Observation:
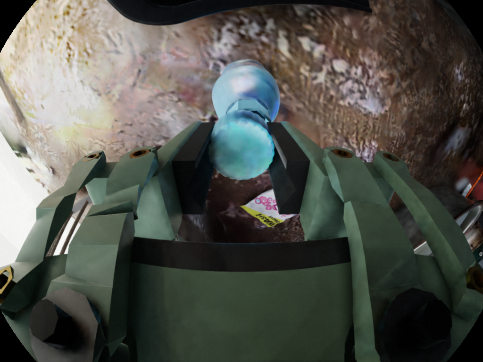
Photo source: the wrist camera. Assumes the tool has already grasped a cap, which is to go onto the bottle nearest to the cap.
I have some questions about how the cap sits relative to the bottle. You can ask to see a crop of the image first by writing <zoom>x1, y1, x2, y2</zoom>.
<zoom>190, 90, 290, 190</zoom>
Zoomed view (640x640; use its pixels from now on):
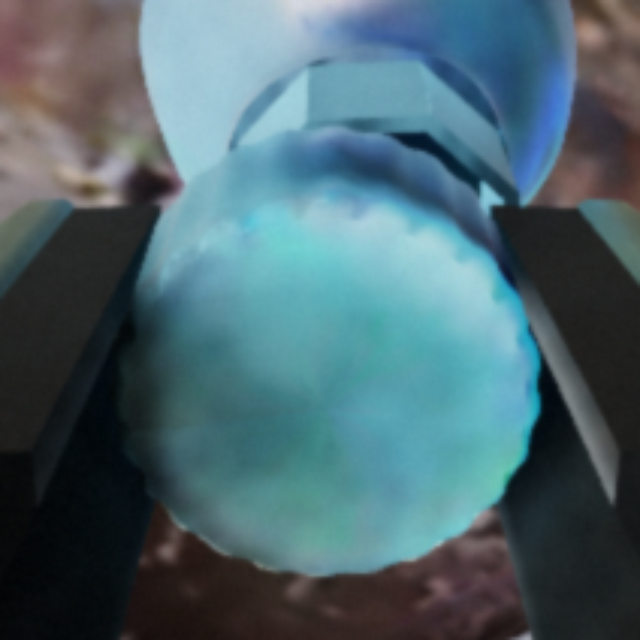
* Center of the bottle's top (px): [376, 252]
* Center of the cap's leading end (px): [326, 302]
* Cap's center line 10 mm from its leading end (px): [327, 352]
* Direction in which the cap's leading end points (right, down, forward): [0.00, -0.59, 0.81]
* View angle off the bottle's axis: 26 degrees
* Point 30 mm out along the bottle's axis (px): [394, 451]
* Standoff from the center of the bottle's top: 0.004 m
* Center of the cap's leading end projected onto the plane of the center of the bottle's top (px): [326, 283]

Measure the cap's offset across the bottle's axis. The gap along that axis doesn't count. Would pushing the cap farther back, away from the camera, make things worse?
Yes

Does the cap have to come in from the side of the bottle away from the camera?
Yes

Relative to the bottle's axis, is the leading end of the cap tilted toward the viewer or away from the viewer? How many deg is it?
Away, 5 degrees

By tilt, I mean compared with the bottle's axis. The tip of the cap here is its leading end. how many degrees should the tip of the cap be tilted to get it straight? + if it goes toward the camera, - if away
+5°
